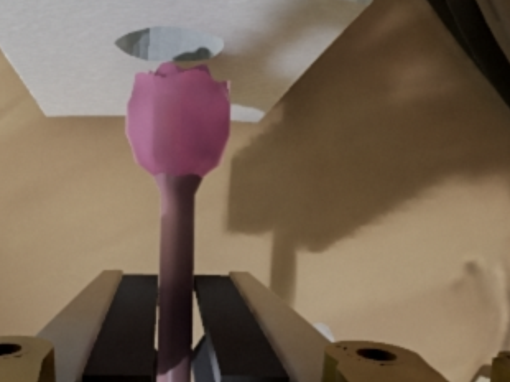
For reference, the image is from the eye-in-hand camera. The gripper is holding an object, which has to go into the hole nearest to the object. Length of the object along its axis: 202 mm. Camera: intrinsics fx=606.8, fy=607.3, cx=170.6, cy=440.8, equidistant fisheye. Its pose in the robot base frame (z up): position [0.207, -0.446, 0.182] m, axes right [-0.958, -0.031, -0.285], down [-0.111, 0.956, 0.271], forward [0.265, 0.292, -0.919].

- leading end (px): x=180, y=68
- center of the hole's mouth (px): x=170, y=45
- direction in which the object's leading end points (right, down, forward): [0.02, -0.93, -0.38]
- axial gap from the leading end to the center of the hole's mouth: 4.4 mm
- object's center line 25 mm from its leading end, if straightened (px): x=176, y=189
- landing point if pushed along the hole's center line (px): x=181, y=48
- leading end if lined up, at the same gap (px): x=169, y=65
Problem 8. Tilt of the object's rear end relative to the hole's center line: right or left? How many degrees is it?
1° right
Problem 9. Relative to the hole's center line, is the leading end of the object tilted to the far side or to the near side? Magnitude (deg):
5° to the near side
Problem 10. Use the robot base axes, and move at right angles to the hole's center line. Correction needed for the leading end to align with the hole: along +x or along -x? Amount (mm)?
1.6 mm +x
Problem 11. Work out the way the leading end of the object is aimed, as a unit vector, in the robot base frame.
[-0.02, -1.00, 0.09]
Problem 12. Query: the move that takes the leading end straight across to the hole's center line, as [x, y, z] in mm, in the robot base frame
[1.6, 0.0, 2.1]
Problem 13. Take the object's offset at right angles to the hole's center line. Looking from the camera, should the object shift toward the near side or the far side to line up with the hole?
Near side
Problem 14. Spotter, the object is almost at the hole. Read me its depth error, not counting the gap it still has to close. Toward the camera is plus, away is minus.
-1.6 mm
